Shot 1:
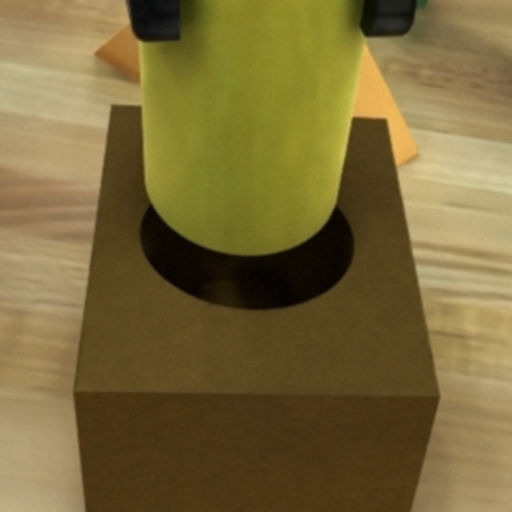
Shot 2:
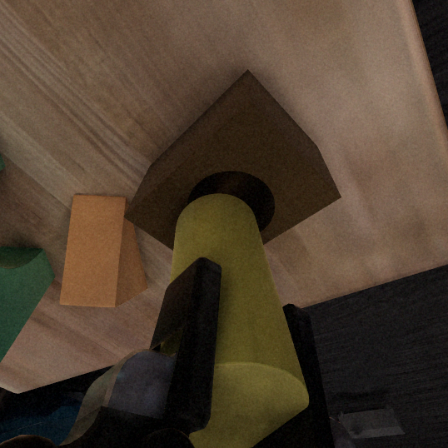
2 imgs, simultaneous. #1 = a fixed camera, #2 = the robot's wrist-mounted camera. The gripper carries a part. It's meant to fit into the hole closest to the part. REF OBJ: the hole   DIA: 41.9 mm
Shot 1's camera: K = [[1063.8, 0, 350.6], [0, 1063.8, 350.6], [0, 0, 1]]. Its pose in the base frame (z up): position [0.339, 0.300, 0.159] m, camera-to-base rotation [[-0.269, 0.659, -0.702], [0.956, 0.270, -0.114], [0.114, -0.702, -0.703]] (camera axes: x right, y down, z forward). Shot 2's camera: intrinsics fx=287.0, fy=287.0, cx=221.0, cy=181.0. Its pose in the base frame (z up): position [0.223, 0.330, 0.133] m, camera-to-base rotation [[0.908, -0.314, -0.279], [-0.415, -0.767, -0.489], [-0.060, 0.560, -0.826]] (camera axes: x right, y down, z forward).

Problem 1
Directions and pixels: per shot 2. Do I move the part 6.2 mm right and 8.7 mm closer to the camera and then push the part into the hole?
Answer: No. Swing the part's rear end 6.5 degrees left and 8.8 degrees farther from the camera, pivoting on its leading end. Then make that move, and slide it straight in.
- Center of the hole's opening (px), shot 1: (248, 235)
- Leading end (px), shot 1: (243, 179)
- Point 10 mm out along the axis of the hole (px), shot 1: (251, 193)
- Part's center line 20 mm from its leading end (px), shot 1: (250, 104)
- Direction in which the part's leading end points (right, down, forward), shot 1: [-0.14, 0.55, 0.82]
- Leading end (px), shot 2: (216, 228)
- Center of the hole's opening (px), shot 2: (231, 208)
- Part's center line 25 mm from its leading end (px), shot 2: (219, 265)
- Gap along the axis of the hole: 5.3 mm
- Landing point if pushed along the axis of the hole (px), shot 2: (217, 221)
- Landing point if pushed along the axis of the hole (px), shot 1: (242, 201)
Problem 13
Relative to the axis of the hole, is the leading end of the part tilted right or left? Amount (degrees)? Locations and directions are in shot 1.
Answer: 1.5 degrees left
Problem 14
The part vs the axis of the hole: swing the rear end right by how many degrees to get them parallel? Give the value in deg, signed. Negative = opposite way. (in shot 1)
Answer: -1.5
